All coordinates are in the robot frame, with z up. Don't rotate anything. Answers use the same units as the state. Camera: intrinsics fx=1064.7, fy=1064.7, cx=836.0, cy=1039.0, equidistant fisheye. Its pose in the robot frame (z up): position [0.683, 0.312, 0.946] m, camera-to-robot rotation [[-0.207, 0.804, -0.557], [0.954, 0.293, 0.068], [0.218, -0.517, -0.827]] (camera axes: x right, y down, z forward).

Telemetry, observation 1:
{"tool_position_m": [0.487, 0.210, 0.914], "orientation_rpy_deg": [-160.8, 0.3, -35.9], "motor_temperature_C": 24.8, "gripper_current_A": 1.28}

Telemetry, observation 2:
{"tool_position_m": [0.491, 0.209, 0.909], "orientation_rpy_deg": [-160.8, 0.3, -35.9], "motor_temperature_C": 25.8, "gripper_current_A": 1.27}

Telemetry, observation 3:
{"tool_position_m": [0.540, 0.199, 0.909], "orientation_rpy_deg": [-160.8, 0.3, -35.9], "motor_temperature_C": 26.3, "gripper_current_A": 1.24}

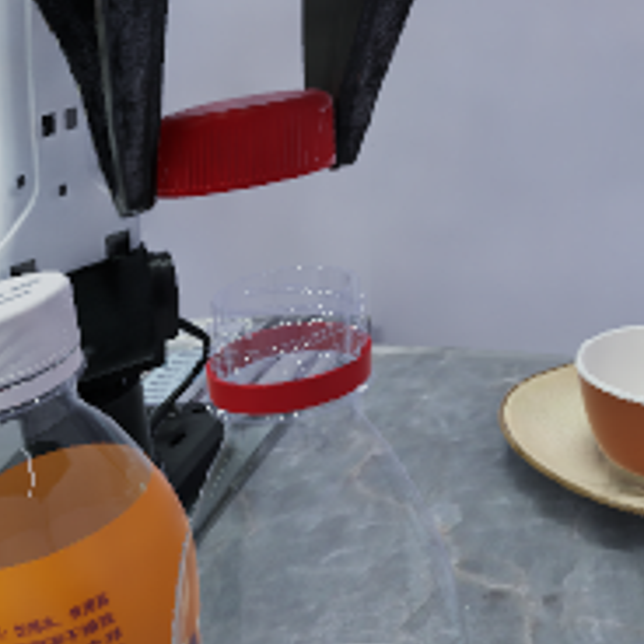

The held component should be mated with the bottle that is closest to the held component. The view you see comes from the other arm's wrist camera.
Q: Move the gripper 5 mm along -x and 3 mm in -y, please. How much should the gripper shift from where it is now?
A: [-0.005, -0.003, 0.000]
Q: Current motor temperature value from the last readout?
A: 26.3 C
